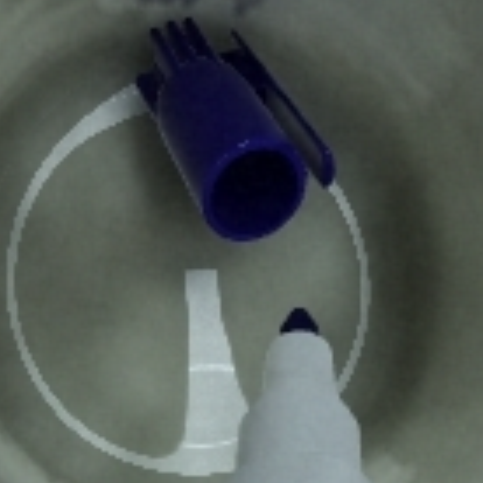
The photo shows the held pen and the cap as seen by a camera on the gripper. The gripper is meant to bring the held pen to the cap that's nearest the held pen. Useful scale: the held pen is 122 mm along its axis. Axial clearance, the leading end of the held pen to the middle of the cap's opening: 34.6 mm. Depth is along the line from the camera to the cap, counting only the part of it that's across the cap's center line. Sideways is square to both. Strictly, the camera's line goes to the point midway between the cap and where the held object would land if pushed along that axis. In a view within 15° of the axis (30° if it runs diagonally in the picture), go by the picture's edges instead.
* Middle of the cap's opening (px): (255, 193)
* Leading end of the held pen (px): (299, 311)
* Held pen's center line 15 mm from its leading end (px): (298, 405)
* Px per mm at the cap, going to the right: 7.3
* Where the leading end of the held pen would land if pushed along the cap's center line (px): (206, 153)
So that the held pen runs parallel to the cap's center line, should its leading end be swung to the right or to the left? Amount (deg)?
19 degrees left
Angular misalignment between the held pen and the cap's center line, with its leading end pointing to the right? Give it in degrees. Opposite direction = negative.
19
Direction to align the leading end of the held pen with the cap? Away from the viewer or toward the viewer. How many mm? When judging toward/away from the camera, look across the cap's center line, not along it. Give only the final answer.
10 mm away
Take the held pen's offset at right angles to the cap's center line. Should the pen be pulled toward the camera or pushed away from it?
pushed
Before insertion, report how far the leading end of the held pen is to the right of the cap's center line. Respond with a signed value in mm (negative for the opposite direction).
-3
